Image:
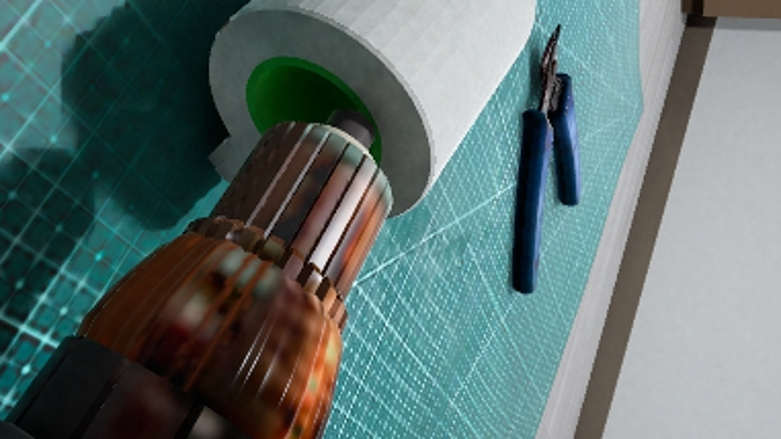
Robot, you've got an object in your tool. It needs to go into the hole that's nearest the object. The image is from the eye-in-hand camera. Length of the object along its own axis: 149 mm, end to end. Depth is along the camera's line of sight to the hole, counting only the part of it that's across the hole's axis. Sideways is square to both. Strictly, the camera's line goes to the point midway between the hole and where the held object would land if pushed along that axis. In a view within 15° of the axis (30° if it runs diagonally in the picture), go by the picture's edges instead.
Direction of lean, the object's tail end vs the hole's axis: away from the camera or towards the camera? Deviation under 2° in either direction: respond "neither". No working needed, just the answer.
away
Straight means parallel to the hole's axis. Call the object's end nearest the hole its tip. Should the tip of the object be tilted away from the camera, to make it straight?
Yes
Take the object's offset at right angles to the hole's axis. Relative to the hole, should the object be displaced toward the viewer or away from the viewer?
Away from the viewer
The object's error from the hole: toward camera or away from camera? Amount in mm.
Toward camera, 8.1 mm.
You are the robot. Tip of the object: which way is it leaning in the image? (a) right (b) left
b
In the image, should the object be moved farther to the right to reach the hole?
No
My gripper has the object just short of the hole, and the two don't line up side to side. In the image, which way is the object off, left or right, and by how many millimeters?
Right, 4.7 mm
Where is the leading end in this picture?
(354, 124)
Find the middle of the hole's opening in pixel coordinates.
(310, 125)
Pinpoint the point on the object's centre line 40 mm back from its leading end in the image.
(197, 385)
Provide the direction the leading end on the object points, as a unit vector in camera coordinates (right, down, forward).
[0.49, -0.73, 0.48]
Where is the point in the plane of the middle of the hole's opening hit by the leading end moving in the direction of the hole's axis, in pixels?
(358, 119)
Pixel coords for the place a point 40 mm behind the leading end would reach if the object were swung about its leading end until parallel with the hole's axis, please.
(164, 350)
